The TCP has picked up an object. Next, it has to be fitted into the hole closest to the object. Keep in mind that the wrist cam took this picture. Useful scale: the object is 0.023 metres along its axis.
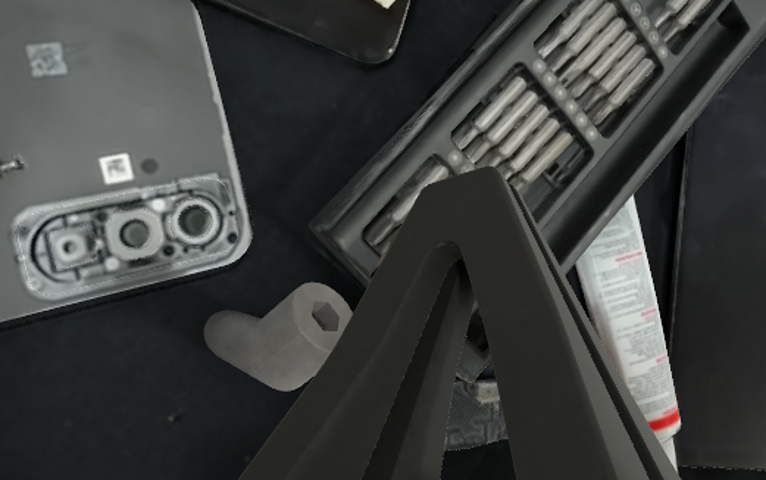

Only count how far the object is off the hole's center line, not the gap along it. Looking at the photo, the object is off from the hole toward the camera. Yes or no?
Yes

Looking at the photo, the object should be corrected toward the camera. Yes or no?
No

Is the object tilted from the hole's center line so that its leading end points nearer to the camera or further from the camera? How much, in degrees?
4° further
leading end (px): (371, 276)
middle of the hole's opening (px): (325, 316)
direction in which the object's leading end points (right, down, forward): [-0.58, 0.63, 0.52]
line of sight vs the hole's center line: 50°
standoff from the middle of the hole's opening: 18.0 mm
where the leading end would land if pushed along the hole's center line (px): (314, 322)
